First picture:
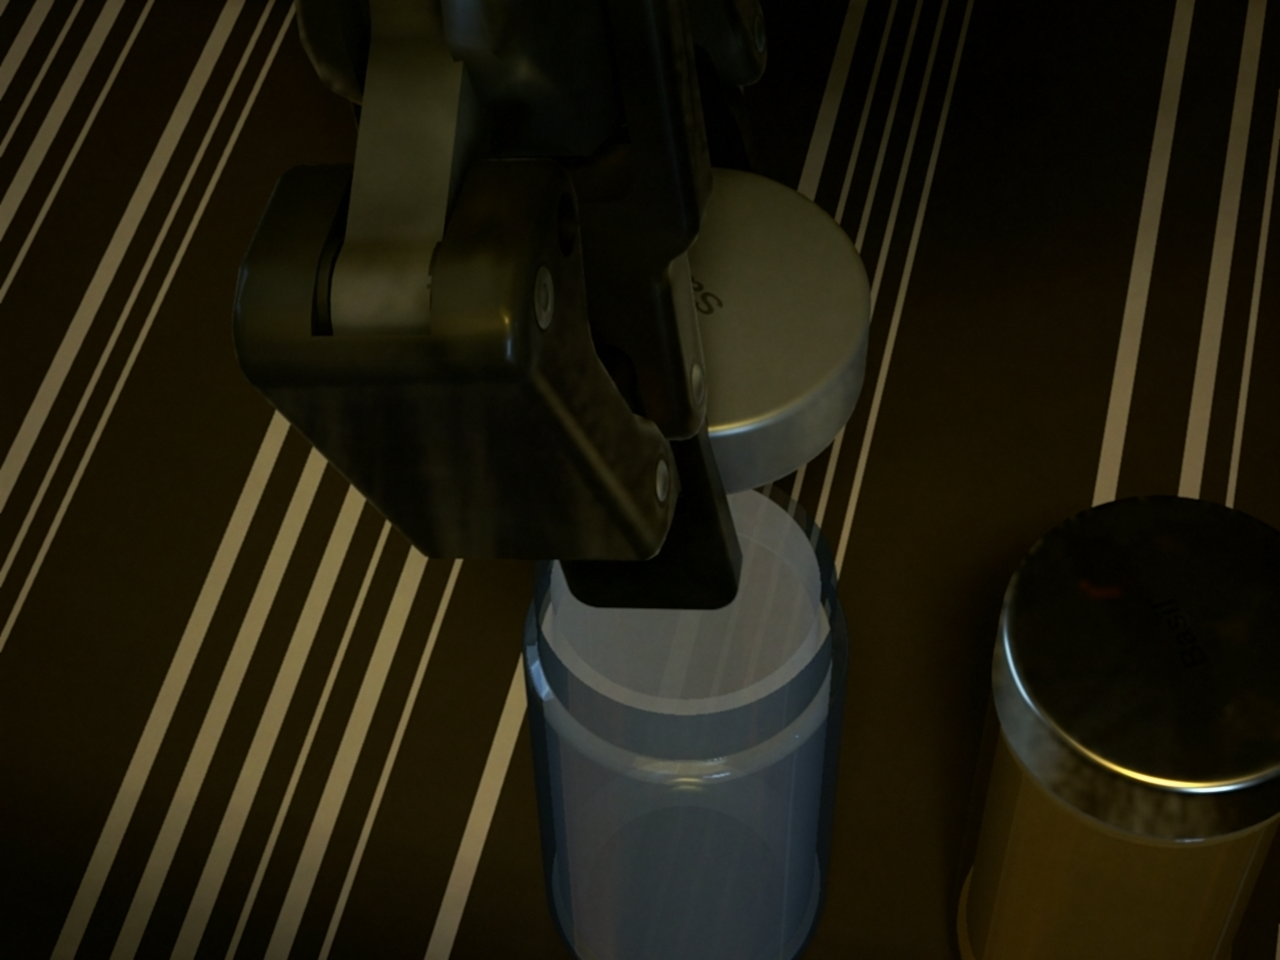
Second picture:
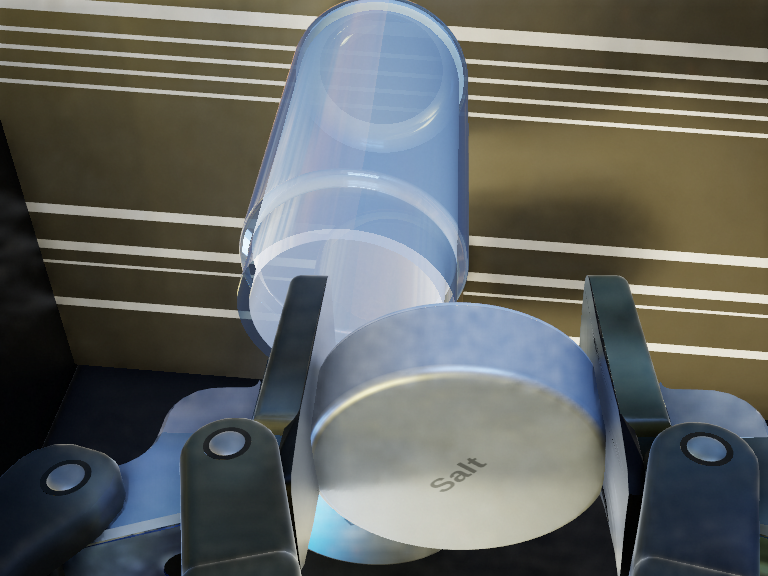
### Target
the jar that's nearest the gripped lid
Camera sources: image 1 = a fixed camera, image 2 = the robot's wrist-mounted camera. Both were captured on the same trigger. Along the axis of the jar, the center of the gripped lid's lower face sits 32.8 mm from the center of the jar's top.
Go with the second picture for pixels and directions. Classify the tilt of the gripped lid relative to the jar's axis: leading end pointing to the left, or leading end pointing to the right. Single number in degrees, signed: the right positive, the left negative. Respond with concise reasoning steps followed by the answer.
Leading end at (455, 402)
10 mm back along its center line: (456, 455)
If it were straight, that would be at (455, 455)
The difference has a component of 1.2 px to the right
At about 6.8 px/mm, that's 1.2 / 6.8 = 0.2 mm
Its tail end leans asin(0.2 / 10) = 1° that way, so its leading end points to the left
So: -1
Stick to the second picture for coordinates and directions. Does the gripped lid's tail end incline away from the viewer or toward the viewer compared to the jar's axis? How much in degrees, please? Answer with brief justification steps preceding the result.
If it were straight, the gripped lid would be seen about 51° from end-on
It's seen about 51° from end-on
Its tail end leans 51 - 51 = 0°
So: 0°
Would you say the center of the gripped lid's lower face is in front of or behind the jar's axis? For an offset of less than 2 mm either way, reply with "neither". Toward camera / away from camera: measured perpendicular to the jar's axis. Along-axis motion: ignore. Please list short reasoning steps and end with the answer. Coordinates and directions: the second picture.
The second picture: leading end at (455, 402), jar at (352, 271)
The first picture: leading end at (688, 359), jar at (685, 632)
Let g be the gap along the axis, d the offset away from the second picture's camera, and s the offset to the right in the second picture
s ≈ 19.3 mm
In the second picture it looks 17.9 mm out along the axis: 0.67 g + 0.74 d - 0.07 s = 17.9
In the first picture it looks 0.5 mm across the axis (right is positive): 0.97 d + 0.23 s = 0.5
Solving: g = 33.2 mm, d = -4.1 mm
So: in front
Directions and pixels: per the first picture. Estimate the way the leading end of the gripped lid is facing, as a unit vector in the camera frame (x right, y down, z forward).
[0.01, 0.60, 0.80]
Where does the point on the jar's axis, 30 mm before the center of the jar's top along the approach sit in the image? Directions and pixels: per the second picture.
(334, 395)
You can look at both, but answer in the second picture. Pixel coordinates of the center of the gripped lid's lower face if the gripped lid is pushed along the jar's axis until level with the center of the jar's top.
(457, 263)
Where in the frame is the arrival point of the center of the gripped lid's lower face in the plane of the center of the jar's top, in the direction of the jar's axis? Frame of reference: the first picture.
(688, 510)
